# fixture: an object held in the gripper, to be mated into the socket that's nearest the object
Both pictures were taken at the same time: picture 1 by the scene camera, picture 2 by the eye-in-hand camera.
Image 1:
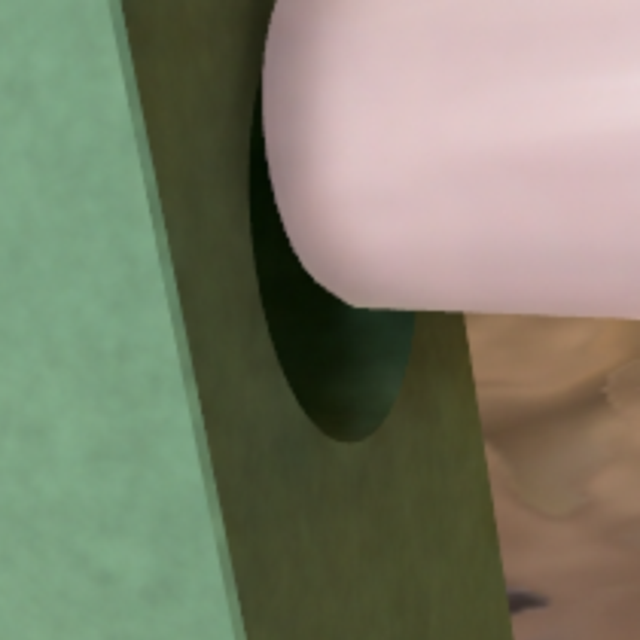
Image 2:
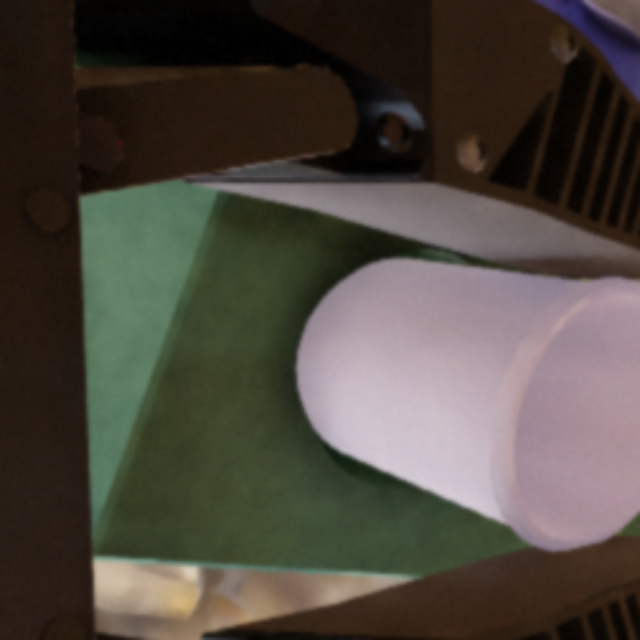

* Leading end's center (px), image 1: [331, 128]
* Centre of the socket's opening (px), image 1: [341, 222]
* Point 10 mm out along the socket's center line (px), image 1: [458, 209]
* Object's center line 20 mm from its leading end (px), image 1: [576, 94]
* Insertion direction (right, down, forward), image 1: [-0.81, 0.03, 0.59]
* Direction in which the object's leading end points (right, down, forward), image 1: [-0.81, 0.02, 0.59]
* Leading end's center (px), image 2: [380, 356]
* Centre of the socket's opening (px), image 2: [418, 369]
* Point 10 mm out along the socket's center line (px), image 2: [474, 384]
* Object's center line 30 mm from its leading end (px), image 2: [559, 405]
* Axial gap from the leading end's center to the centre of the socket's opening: 0.3 mm
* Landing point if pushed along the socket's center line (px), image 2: [378, 355]
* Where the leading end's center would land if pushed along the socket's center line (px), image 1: [327, 129]

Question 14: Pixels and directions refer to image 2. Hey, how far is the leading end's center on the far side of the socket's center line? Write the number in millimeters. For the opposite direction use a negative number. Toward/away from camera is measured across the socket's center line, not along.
-8.0

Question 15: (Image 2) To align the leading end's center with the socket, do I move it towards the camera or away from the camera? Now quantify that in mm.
Away, 8.0 mm

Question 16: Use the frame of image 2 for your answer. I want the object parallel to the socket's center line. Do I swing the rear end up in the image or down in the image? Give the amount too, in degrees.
Up, 0.6°

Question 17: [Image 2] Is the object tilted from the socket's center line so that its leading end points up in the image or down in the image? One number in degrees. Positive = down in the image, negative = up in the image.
-0.6

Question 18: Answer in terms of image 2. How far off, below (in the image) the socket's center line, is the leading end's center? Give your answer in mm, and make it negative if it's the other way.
-0.5

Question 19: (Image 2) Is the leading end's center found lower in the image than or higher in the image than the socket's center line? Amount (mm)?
Higher, 0.5 mm
